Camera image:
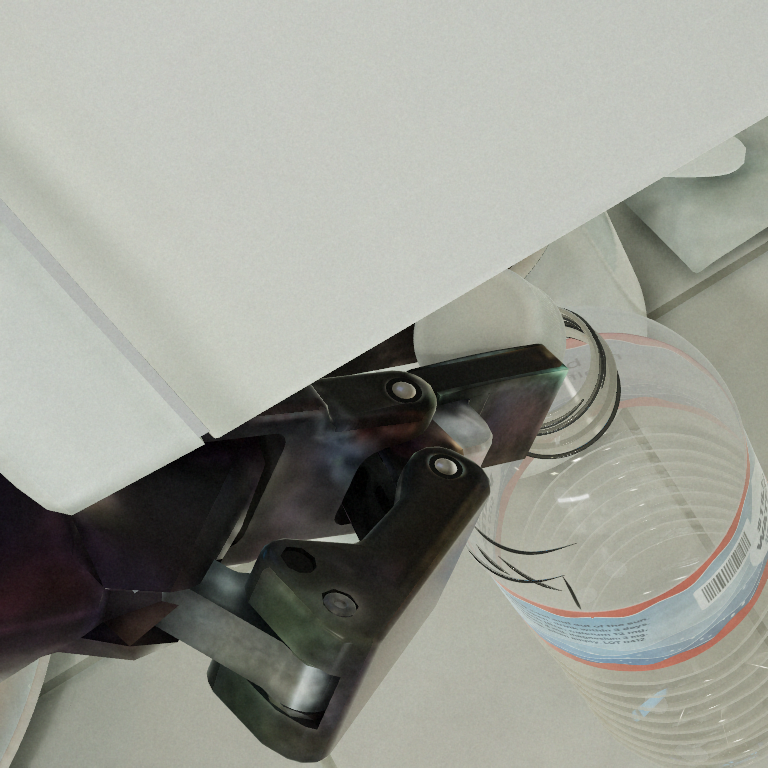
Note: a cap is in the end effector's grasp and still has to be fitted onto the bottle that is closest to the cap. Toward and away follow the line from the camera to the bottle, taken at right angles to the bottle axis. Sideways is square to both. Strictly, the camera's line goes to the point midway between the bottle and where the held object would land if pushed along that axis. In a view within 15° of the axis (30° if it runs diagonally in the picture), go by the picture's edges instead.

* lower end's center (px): (501, 348)
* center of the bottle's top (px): (533, 361)
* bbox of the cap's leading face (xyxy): [437, 281, 567, 415]
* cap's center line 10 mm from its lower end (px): (480, 332)
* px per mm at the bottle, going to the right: 5.3
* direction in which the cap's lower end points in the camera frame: [0.42, 0.27, 0.87]
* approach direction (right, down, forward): [0.27, 0.38, 0.88]
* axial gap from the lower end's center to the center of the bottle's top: 11.1 mm
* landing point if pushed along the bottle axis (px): (515, 371)
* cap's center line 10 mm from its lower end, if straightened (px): (488, 326)
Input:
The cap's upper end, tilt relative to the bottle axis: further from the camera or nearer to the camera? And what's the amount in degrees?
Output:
1° nearer
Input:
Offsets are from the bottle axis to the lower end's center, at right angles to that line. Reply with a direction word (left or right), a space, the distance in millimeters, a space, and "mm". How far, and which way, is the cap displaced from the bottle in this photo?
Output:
left 3.8 mm
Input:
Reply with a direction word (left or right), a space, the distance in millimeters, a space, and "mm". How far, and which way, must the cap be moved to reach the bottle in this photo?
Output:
right 3.8 mm
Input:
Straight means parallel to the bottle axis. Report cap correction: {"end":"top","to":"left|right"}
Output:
{"end":"top","to":"right"}
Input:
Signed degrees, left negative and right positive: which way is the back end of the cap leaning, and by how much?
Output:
-11°
